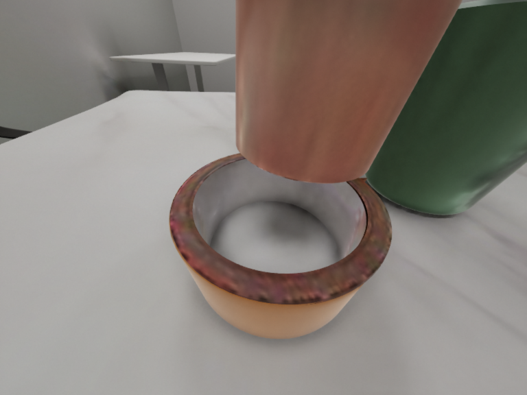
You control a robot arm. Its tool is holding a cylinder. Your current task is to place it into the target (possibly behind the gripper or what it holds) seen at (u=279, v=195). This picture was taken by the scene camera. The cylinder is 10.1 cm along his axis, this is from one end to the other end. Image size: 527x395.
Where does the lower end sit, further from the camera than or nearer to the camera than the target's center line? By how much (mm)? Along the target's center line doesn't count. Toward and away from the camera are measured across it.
nearer, 7.0 mm
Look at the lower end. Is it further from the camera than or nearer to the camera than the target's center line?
nearer
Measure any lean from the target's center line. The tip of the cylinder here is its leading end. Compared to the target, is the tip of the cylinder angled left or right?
Left.
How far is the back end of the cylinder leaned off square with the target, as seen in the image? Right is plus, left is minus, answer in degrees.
4°
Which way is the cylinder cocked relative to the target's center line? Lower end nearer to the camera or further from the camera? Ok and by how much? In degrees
nearer, 1°
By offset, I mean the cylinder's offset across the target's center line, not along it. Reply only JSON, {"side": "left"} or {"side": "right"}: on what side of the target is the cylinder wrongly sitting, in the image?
{"side": "right"}
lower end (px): [300, 147]
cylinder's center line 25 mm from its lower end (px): [324, 51]
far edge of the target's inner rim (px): [286, 156]
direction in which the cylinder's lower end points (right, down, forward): [-0.10, 0.76, 0.64]
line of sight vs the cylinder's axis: 68°
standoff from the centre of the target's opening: 27.6 mm
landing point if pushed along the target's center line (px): [289, 206]
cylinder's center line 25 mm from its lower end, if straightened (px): [317, 50]
